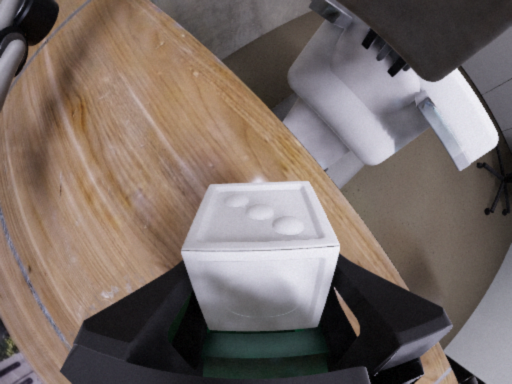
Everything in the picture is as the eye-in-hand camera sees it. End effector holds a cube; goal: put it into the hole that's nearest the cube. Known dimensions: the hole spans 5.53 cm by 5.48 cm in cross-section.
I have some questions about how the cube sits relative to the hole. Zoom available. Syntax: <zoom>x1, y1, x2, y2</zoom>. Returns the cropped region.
<zoom>100, 84, 400, 384</zoom>
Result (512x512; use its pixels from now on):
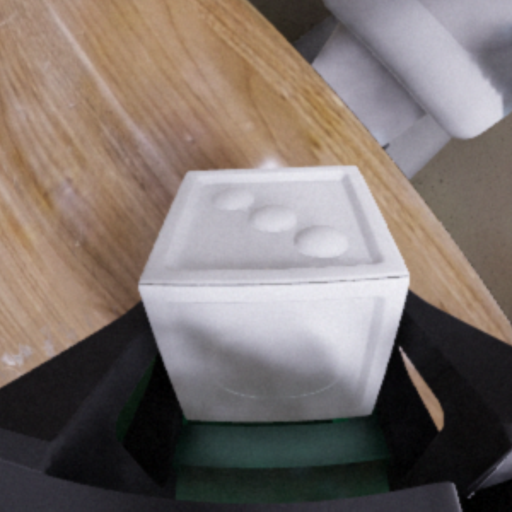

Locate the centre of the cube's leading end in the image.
(277, 352)

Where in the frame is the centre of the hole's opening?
(254, 360)

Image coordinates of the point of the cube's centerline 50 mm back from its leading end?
(272, 223)

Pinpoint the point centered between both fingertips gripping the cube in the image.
(275, 282)

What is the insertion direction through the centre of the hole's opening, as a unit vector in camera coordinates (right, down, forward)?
[0.04, 0.95, 0.32]

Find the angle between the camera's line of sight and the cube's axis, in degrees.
38°

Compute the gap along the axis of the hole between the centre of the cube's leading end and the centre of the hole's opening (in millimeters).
4 mm

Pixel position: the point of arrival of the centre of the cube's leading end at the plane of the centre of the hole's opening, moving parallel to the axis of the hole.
(277, 360)

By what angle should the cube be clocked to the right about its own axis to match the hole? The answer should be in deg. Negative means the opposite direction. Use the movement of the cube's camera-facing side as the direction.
0

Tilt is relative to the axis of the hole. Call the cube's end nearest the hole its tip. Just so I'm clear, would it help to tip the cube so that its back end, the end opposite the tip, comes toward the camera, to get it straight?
No

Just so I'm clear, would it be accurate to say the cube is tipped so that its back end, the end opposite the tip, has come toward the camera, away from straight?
Yes

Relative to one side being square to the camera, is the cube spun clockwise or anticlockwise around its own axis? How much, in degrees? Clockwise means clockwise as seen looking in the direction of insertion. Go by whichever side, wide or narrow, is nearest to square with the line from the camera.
clockwise, 1°
